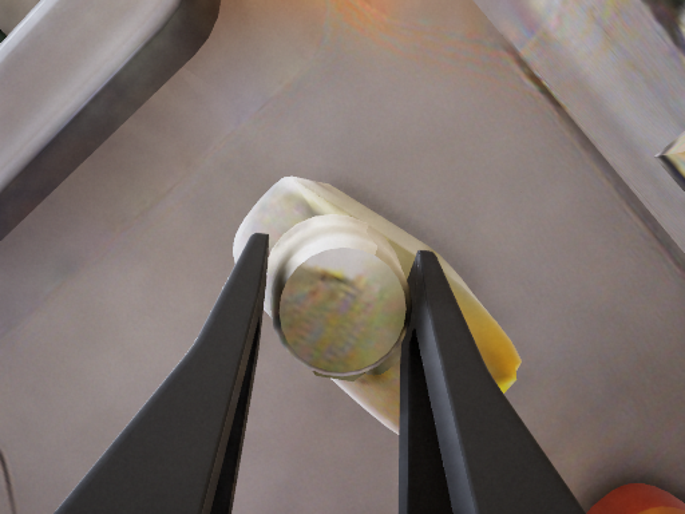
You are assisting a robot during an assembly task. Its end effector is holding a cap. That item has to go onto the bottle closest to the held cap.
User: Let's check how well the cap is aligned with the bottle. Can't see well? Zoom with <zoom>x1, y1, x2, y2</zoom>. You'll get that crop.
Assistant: <zoom>140, 50, 520, 430</zoom>
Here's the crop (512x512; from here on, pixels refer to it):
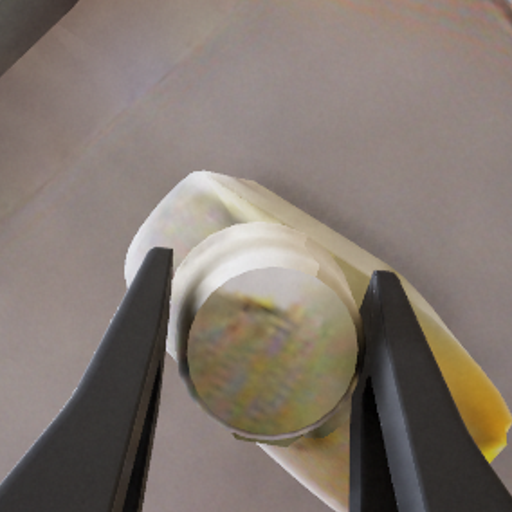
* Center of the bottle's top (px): (270, 383)
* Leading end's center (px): (258, 314)
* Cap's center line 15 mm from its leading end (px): (266, 333)
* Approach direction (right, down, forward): [0.08, -0.08, 0.99]
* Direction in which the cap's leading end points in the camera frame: [-0.09, -0.15, 0.98]
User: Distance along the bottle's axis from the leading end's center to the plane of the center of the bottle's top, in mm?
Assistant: Hard to tell from nearly end-on: probably 11 to 29 mm. A side view would help.
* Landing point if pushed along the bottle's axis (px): (268, 301)
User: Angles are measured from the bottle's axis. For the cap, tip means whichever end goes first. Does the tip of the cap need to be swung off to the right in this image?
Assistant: Yes.
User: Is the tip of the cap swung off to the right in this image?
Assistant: No.
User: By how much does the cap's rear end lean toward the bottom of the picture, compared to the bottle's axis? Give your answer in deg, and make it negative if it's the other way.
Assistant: +4
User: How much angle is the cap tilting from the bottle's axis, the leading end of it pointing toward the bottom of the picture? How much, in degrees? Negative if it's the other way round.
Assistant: -4
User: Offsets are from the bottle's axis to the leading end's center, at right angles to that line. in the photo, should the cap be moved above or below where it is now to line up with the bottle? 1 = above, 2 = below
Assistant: 2
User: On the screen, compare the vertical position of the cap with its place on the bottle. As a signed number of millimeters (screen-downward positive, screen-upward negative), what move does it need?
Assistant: +15.0 mm
